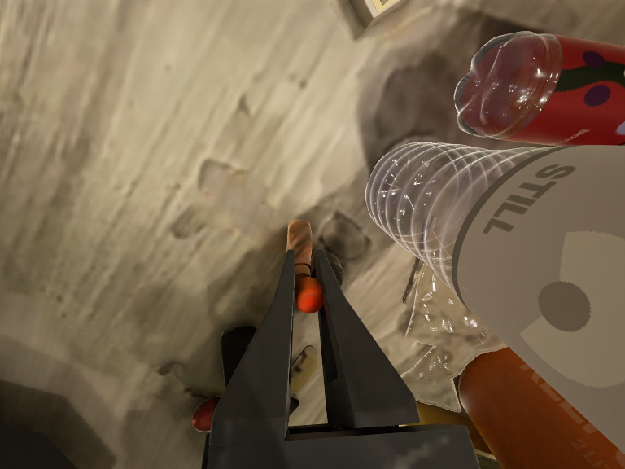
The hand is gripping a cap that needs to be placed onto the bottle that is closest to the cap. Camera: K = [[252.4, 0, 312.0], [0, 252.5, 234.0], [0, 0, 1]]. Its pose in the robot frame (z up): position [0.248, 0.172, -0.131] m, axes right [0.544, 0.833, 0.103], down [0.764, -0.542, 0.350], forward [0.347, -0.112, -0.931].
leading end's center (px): (307, 288)
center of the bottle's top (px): (302, 280)
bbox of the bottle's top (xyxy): [293, 272, 311, 288]
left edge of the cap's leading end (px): (294, 290)
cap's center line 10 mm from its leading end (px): (309, 298)
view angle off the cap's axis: 27 degrees
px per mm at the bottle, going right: 1.9
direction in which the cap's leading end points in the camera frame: [-0.10, -0.24, 0.96]
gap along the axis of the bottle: 12.1 mm
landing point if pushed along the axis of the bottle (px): (305, 275)
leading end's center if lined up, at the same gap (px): (304, 293)

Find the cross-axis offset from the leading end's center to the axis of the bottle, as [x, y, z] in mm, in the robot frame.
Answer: [1.5, -2.8, 0.0]

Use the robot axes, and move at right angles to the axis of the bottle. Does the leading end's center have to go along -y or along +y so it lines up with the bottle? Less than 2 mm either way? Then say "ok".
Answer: -y

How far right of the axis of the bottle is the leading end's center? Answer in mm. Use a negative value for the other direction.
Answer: +1.8

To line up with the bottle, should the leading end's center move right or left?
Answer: left

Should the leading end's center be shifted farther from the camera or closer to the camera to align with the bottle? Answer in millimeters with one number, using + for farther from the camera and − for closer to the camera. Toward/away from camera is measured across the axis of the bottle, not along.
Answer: +2.6

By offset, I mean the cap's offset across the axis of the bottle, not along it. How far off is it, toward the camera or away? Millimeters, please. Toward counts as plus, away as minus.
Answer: +2.6 mm

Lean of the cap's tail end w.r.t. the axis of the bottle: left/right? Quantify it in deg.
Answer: 1 degree right

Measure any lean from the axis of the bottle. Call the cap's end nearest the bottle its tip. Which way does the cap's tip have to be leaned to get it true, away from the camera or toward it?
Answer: Toward

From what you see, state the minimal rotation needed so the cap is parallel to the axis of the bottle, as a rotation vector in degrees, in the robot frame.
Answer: [4, 5, 0]
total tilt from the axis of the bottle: 6 degrees
